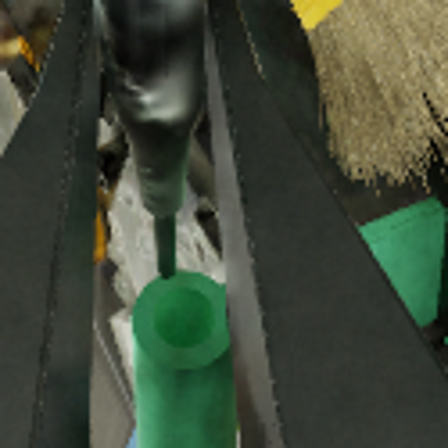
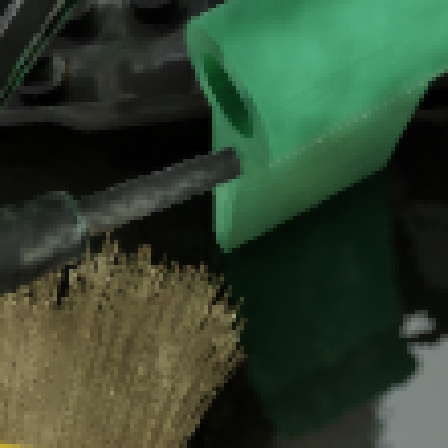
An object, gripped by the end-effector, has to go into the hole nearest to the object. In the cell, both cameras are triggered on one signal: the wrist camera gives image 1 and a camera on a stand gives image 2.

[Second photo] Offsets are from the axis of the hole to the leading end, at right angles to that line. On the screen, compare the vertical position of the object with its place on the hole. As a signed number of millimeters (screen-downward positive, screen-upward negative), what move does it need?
-8.2 mm

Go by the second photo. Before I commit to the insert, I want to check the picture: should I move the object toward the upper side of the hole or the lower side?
Move it toward the upper side in the picture.

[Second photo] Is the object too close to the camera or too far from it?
Too close

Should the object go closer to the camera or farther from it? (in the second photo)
Farther

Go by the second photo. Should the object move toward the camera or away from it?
away

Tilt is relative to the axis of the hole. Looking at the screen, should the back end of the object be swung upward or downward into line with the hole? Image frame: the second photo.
downward

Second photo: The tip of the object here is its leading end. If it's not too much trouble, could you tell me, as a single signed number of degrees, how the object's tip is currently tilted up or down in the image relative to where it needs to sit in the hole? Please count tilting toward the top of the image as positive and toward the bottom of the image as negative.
-8°

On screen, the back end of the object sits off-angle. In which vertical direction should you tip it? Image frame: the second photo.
Down
